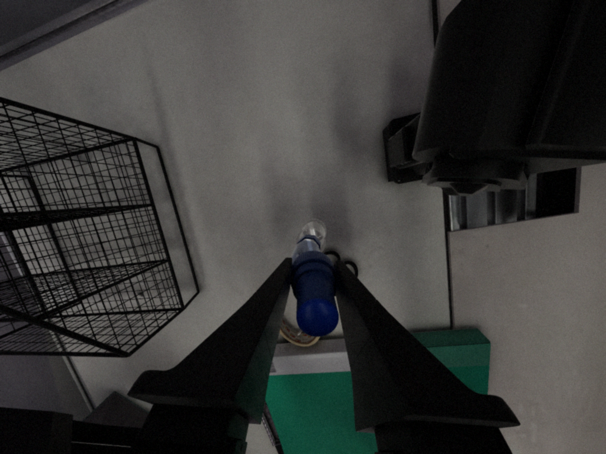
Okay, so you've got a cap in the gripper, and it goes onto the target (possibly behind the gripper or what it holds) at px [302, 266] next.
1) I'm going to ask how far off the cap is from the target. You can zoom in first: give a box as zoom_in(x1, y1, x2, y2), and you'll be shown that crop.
zoom_in(280, 240, 380, 340)
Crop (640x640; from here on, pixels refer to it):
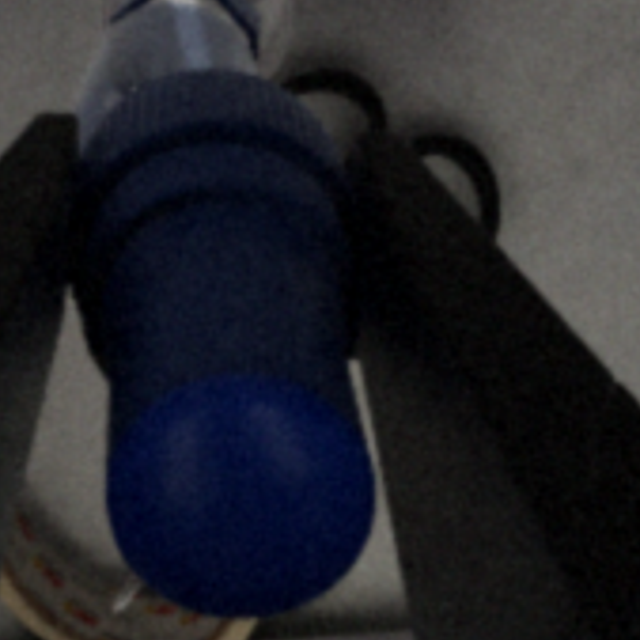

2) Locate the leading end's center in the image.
[209, 196]

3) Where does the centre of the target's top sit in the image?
[145, 170]

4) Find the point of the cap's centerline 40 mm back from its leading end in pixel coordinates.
[236, 457]

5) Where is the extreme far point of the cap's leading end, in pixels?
[179, 316]

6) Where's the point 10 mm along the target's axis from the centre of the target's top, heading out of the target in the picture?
[132, 211]

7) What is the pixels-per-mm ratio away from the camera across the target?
8.4

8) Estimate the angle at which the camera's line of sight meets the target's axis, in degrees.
25°

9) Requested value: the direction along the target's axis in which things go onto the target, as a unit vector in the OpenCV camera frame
[0.13, -0.20, 0.97]

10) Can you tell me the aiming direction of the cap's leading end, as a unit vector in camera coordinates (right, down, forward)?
[0.01, -0.20, 0.98]

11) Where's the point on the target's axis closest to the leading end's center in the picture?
[136, 199]

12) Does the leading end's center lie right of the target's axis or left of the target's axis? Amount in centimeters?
right, 0.72 cm

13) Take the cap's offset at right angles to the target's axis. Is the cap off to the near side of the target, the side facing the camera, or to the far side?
near

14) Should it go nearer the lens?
No

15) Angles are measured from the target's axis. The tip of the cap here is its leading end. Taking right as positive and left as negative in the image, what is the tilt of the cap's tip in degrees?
-7°

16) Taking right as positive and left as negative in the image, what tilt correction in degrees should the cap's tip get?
7°
